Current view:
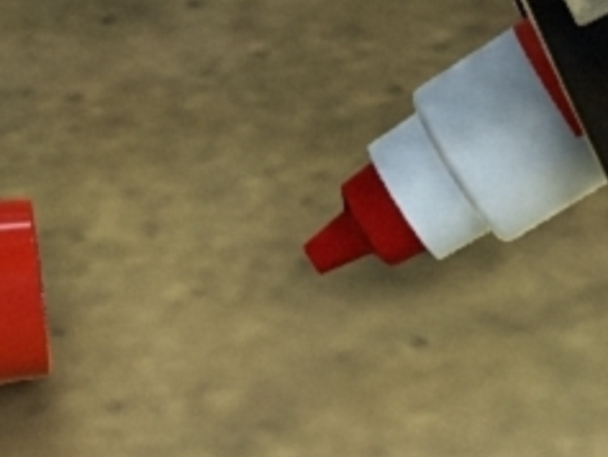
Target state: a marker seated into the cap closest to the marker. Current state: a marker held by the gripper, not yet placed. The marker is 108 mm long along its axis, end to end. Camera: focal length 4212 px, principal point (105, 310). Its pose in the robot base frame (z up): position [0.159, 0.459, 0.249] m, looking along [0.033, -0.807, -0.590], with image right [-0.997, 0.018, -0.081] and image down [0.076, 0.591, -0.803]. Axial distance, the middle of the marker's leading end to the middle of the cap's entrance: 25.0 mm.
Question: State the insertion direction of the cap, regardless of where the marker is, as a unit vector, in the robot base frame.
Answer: [1.00, 0.05, 0.00]

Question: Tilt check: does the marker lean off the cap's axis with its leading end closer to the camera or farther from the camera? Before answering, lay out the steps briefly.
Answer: If it were straight, the marker would be seen about 93° from end-on
It's seen about 82° from end-on
Its tail end leans 93 - 82 = 11° closer to the camera, so its leading end points farther from the camera
Answer: Farther

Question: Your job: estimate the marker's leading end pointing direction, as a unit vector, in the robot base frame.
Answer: [0.88, 0.15, -0.46]

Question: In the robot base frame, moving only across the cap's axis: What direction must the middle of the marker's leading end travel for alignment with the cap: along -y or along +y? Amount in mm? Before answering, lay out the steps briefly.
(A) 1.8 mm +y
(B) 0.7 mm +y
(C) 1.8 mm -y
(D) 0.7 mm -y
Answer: Move down in the image ≈ -0.3 mm, along [-0.03, 0.58, -0.81]
Move farther from the camera ≈ -2.4 mm, along [0.04, -0.81, -0.58]
y: -0.3 × 0.58 + -2.4 × -0.81 = 1.8 mm
Answer: A

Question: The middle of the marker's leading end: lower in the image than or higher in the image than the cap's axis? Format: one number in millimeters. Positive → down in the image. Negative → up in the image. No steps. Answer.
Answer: 0.3

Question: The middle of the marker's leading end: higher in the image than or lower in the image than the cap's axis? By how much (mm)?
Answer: 0.3 mm lower

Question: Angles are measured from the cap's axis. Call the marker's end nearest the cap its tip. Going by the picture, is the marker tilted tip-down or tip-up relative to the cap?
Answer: tip-down

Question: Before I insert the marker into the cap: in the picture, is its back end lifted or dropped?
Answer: Lifted

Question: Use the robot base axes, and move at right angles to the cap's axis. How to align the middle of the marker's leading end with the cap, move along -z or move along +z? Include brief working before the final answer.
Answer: Move down in the image ≈ -0.3 mm, along [-0.03, 0.58, -0.81]
Move farther from the camera ≈ -2.4 mm, along [0.04, -0.81, -0.58]
z: -0.3 × -0.81 + -2.4 × -0.58 = 1.6 mm
Answer: +z

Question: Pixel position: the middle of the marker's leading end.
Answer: (312, 259)

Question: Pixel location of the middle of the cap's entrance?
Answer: (41, 286)

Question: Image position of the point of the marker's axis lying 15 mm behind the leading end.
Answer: (450, 173)

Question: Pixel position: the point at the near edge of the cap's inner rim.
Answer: (41, 286)

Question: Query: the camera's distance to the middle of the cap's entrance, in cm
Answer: 38.5 cm

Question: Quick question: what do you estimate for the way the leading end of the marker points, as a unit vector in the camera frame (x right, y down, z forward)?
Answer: [-0.83, 0.52, 0.18]

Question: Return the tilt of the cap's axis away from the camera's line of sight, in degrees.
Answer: 90

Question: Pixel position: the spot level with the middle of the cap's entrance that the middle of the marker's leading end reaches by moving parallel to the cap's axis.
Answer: (42, 289)

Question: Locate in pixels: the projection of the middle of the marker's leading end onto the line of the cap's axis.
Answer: (313, 256)
